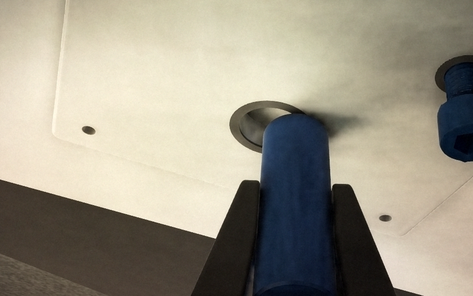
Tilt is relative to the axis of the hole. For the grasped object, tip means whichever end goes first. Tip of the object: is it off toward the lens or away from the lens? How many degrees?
Away from the lens, 10°
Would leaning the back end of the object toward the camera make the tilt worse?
Yes
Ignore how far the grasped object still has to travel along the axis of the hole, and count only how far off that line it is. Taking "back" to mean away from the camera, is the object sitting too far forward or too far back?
too far forward
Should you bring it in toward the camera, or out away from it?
Out away from it
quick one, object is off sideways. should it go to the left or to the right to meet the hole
to the left
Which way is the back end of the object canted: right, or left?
It's canted right.
